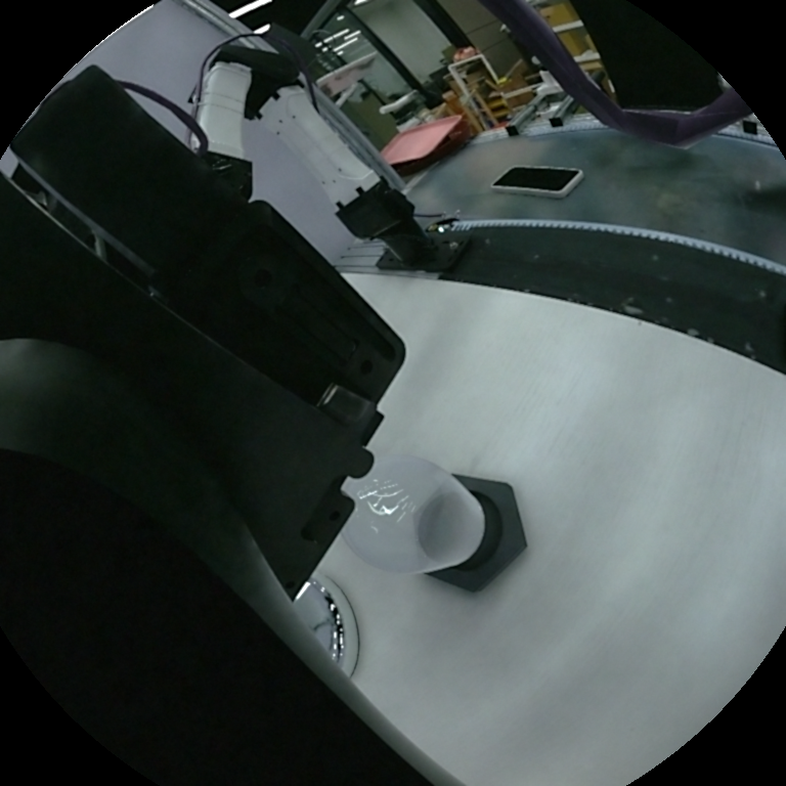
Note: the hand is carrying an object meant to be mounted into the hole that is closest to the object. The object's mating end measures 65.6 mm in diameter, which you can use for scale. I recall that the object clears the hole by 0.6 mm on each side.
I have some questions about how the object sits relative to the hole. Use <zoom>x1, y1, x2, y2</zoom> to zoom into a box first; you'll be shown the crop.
<zoom>320, 410, 570, 660</zoom>
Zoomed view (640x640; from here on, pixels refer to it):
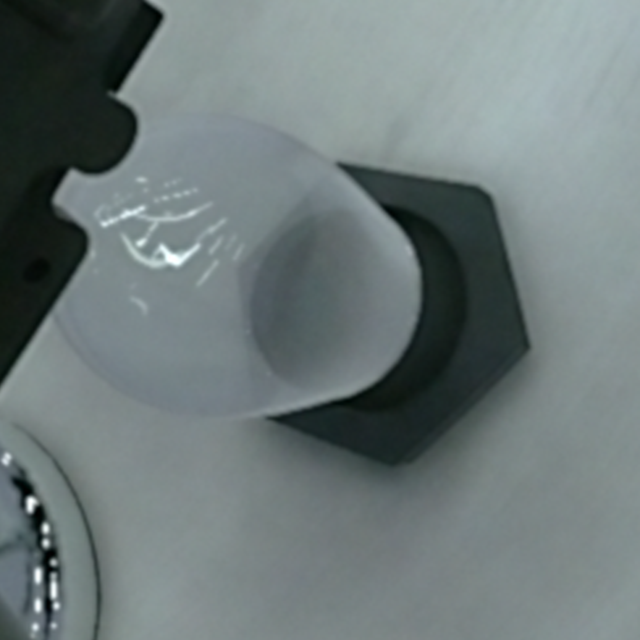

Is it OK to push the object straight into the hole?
No. Tilt the object's rear end 3 deg toward the viewer, pivoting on its leading end. Shift the object 0.91 cm toward the viewer. Then slide it straight in.

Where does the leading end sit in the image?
[328, 299]

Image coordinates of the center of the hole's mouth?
[364, 307]

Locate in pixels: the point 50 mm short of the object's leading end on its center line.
[231, 271]

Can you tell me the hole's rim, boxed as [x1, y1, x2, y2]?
[271, 203, 467, 413]

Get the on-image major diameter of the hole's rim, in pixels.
214 px

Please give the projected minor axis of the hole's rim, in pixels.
191 px

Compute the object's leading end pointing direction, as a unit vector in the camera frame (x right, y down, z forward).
[0.63, 0.47, 0.62]

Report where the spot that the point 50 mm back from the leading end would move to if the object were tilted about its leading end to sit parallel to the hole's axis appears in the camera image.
[238, 275]

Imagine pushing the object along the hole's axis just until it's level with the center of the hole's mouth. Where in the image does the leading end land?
[338, 302]
